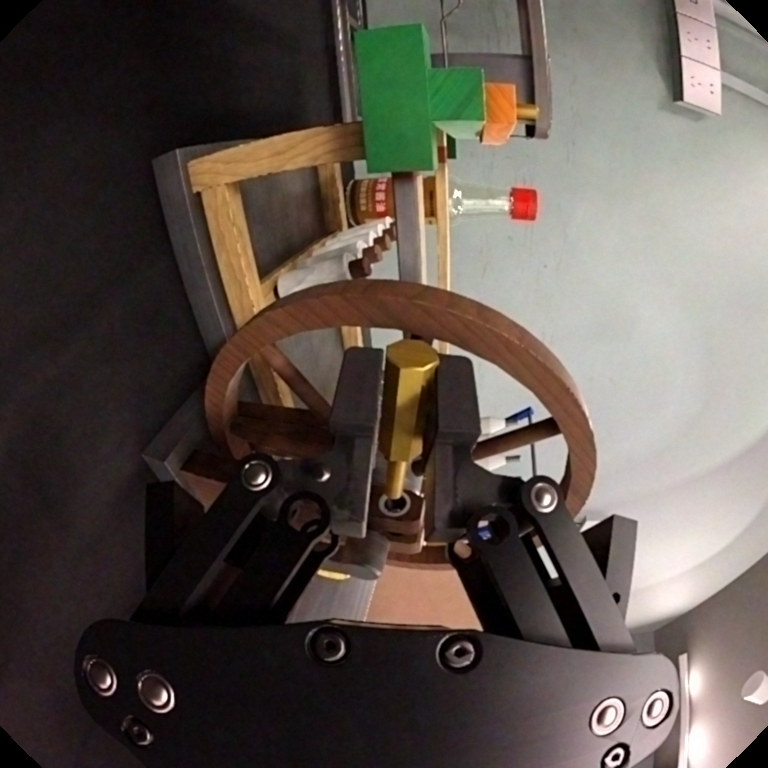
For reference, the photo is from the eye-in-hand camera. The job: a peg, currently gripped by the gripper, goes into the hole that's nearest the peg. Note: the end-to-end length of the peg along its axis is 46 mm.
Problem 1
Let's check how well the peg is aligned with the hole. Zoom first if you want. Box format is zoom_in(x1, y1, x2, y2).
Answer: zoom_in(320, 420, 440, 540)
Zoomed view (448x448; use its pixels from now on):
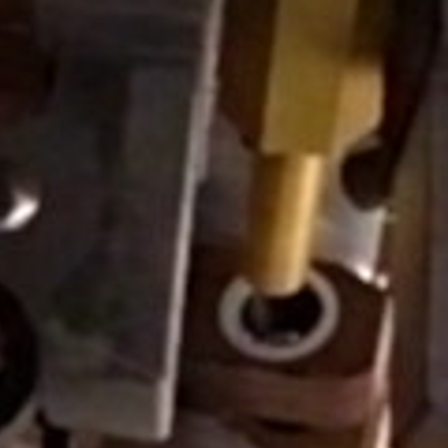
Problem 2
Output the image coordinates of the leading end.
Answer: [272, 273]
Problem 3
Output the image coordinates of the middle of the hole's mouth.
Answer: [279, 311]
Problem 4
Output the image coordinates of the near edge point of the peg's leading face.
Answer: [276, 301]
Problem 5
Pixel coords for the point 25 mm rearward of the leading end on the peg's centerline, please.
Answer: [305, 41]
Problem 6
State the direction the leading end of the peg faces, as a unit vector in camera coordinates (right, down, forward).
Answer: [-0.06, 0.78, 0.62]
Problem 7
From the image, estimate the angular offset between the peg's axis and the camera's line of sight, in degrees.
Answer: 34°
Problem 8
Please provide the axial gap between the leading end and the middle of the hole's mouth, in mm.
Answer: 5.1 mm
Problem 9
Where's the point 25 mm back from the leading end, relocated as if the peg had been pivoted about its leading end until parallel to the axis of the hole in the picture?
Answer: [235, 35]
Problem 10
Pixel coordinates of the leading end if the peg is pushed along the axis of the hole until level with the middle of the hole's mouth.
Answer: [278, 311]
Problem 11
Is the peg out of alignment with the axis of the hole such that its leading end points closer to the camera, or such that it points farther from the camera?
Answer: Farther
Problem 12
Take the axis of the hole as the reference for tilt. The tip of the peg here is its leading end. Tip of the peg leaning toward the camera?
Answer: No
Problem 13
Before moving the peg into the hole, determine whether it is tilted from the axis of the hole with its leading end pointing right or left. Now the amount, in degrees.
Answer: Left, 9°
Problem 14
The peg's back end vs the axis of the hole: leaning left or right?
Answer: Right
